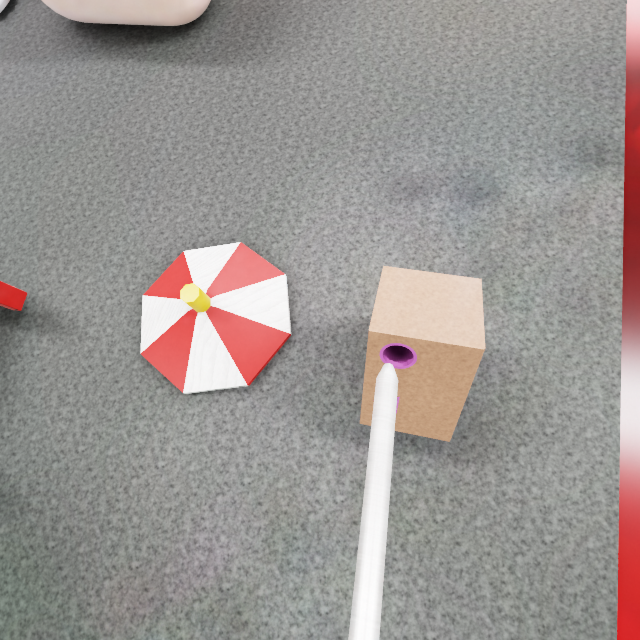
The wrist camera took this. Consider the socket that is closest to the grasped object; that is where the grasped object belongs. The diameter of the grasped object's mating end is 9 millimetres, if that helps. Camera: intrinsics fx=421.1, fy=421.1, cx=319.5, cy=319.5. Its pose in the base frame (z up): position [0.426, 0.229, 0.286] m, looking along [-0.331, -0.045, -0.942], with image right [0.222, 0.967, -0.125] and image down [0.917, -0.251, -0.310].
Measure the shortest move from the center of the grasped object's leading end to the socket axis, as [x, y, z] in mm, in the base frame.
[4.8, 1.7, -6.6]
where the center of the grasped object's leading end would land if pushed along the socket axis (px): (392, 343)
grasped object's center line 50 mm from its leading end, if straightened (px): (370, 474)
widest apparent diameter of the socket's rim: 31 px
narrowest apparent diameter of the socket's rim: 21 px
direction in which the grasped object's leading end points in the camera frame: [0.17, -0.80, 0.57]
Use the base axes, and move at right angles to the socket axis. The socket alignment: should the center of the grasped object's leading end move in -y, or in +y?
+y
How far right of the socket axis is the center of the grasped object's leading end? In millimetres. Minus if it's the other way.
-3.5
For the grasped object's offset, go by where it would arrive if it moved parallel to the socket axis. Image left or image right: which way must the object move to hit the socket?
Image right
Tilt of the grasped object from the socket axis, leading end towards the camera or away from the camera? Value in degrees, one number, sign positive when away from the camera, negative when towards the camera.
-11
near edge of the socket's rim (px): (399, 345)
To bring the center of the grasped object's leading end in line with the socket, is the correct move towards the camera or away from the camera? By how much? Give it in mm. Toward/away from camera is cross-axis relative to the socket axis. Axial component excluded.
away, 7.6 mm
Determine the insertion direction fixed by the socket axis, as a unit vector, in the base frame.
[-0.79, 0.36, -0.49]
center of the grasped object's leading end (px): (388, 365)
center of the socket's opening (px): (398, 356)
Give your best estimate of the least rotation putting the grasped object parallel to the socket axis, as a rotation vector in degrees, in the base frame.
[-3, -11, -3]
